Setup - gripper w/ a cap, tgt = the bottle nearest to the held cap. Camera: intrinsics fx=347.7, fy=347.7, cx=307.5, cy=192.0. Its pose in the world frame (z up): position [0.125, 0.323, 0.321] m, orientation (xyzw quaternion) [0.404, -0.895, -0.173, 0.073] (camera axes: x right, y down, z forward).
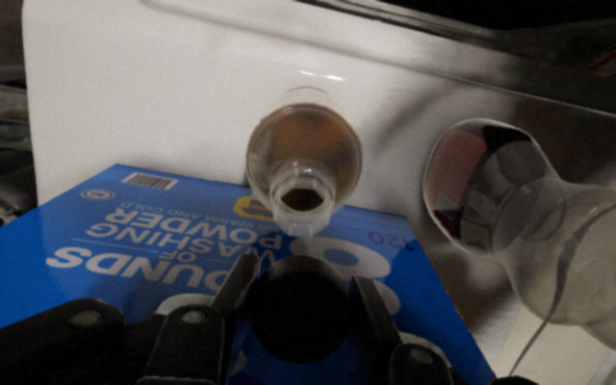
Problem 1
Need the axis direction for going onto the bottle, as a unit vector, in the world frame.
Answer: [0.00, 0.00, -1.00]
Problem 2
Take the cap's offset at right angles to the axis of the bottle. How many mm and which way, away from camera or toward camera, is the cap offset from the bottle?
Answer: 14.2 mm away from the camera.
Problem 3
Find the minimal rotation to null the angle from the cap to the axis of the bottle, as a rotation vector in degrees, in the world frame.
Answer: [-9, -8, 0]
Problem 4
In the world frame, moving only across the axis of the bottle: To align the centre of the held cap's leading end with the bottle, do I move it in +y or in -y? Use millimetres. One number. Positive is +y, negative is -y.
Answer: -9.0
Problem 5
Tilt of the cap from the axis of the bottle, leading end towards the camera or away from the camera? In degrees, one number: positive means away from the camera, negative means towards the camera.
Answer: +12
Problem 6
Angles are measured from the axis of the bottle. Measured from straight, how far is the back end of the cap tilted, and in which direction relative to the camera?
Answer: 12°, toward the camera
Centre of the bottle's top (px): x=302, y=212
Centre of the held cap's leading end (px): x=301, y=299
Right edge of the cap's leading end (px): x=347, y=300
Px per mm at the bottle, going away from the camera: 2.2
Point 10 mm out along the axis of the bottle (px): x=301, y=223
